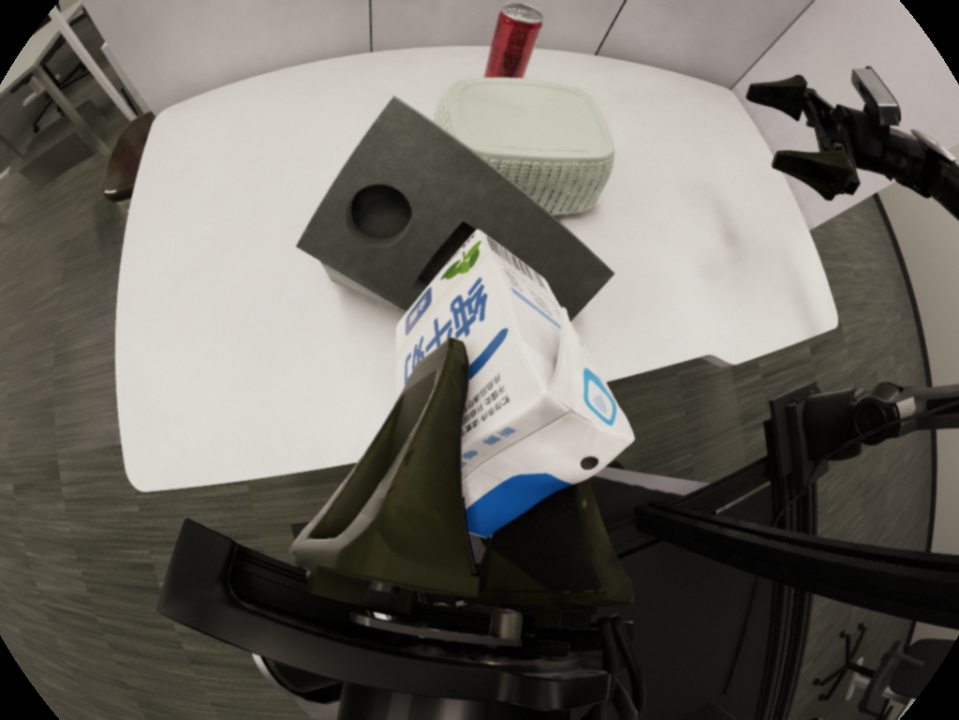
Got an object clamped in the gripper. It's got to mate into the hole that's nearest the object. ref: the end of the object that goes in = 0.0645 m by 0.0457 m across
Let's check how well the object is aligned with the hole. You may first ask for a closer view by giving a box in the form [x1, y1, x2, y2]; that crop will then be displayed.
[170, 0, 740, 570]
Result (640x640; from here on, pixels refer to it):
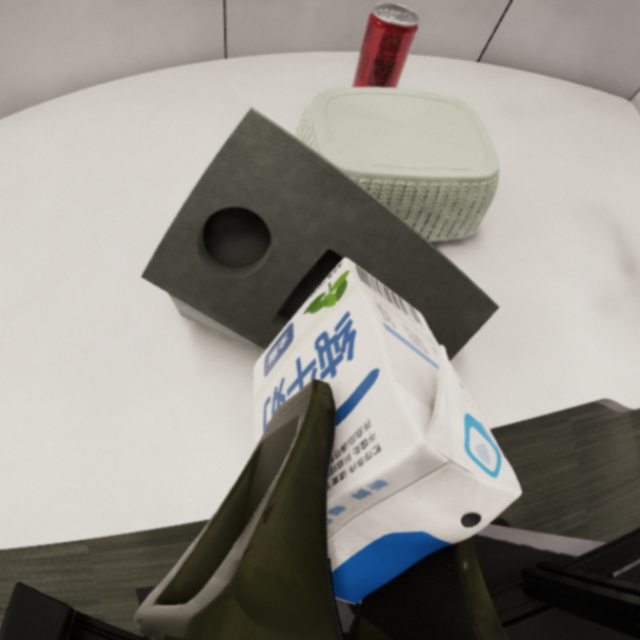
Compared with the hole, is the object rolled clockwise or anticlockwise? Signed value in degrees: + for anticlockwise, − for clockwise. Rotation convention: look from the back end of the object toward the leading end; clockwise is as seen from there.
-1
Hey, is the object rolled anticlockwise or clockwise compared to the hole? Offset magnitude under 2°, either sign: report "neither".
neither
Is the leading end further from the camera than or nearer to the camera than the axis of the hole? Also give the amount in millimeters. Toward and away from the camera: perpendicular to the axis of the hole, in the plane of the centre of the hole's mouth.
25.9 mm nearer
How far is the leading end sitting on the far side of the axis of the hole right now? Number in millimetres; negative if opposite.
-25.9
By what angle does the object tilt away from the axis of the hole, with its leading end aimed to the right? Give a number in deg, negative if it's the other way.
3
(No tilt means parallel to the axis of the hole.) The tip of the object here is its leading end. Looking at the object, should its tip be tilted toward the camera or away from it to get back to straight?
away
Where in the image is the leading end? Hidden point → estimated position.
(335, 335)
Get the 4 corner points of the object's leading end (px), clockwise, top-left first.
(344, 253), (418, 310), (328, 403), (256, 361)
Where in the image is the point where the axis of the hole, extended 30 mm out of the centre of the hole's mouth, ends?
(331, 320)
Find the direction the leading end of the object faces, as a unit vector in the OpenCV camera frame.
[-0.12, -0.61, 0.78]
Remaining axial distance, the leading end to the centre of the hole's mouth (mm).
104.4 mm
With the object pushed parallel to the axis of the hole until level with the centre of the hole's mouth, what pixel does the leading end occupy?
(315, 269)
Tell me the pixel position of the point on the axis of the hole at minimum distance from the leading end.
(349, 382)
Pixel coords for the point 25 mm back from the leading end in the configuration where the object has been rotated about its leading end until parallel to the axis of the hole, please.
(343, 362)
